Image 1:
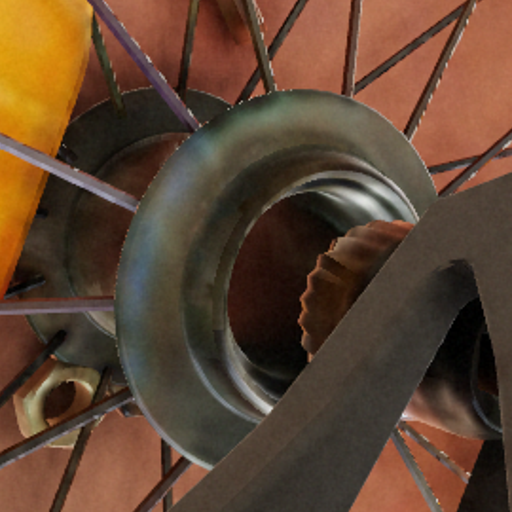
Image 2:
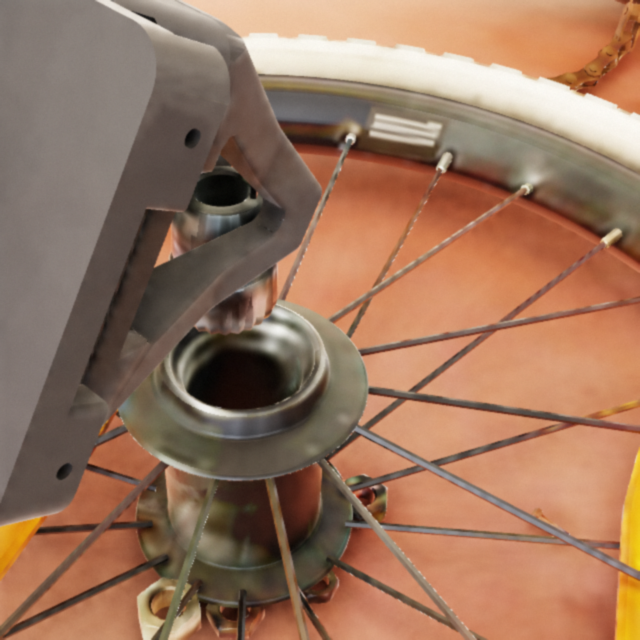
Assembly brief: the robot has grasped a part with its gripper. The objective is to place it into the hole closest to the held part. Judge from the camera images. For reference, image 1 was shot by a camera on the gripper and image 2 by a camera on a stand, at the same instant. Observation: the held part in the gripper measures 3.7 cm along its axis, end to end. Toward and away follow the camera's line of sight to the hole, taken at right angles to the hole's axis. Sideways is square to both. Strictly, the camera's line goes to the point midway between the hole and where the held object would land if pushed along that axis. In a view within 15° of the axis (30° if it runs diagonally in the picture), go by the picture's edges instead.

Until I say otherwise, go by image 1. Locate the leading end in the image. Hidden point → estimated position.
(366, 306)
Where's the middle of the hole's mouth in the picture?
(332, 292)
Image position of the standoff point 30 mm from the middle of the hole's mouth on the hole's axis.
(464, 336)
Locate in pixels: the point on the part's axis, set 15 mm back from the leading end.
(437, 328)
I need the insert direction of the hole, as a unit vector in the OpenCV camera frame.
[-0.59, 0.02, 0.81]
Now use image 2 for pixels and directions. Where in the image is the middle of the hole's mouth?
(242, 352)
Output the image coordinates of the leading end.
(224, 303)
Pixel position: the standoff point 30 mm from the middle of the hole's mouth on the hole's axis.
(240, 251)
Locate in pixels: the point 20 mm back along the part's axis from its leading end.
(222, 231)
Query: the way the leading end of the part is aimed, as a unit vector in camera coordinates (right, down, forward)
[-0.04, 0.74, 0.67]
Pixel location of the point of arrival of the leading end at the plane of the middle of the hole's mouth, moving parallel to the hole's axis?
(225, 349)
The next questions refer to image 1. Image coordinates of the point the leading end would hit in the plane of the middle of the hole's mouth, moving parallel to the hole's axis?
(309, 287)
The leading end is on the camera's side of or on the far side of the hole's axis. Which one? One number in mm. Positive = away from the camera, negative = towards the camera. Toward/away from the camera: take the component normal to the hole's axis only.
-4.0
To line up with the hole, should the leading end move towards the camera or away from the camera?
Away
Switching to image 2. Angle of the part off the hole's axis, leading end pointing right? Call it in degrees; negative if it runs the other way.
0
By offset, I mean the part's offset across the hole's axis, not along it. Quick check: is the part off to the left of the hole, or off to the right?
It's off to the left.
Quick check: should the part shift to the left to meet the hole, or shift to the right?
It should shift to the right.
